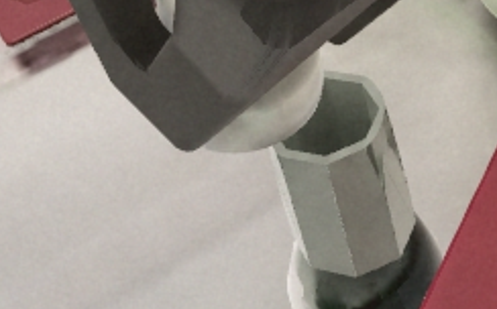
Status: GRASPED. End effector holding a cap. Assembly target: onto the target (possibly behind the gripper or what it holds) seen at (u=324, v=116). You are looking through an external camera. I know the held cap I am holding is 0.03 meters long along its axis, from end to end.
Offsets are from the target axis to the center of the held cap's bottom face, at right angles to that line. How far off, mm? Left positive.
9.2 mm
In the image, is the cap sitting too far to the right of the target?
No
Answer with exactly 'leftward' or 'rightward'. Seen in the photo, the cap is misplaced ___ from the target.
leftward
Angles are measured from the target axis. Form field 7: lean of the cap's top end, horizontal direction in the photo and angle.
Right, 7°
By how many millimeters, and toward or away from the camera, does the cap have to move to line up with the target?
6.2 mm away from the camera.
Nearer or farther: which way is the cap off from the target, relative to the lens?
Nearer
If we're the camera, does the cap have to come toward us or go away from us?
away from us
